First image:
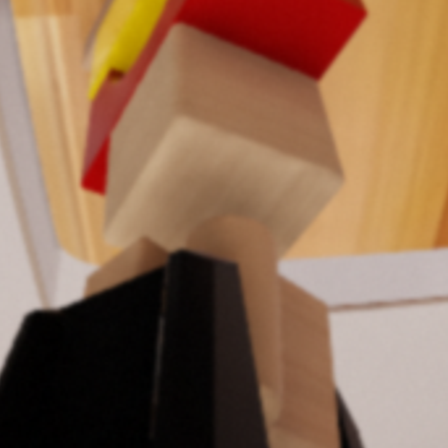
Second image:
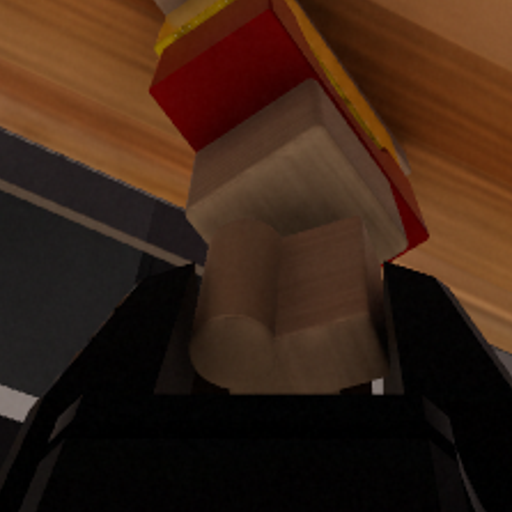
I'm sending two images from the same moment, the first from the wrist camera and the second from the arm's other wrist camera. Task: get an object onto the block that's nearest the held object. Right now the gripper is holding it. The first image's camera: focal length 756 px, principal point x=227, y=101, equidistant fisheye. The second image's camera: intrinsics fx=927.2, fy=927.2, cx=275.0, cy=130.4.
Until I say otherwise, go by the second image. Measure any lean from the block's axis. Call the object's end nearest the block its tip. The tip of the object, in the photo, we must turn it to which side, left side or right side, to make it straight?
left

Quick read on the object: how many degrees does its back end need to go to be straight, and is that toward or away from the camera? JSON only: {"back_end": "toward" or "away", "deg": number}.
{"back_end": "toward", "deg": 3.6}

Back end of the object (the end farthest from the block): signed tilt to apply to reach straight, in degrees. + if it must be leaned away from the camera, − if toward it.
-3.6°

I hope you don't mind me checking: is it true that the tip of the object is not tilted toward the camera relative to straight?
No

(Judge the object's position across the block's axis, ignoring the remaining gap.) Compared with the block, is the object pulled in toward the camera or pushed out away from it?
Pushed out

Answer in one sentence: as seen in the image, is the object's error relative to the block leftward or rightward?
Its error is leftward.

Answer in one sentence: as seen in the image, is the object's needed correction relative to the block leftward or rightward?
Its needed correction is rightward.

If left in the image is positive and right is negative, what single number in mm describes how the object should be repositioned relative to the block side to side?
-1.3 mm
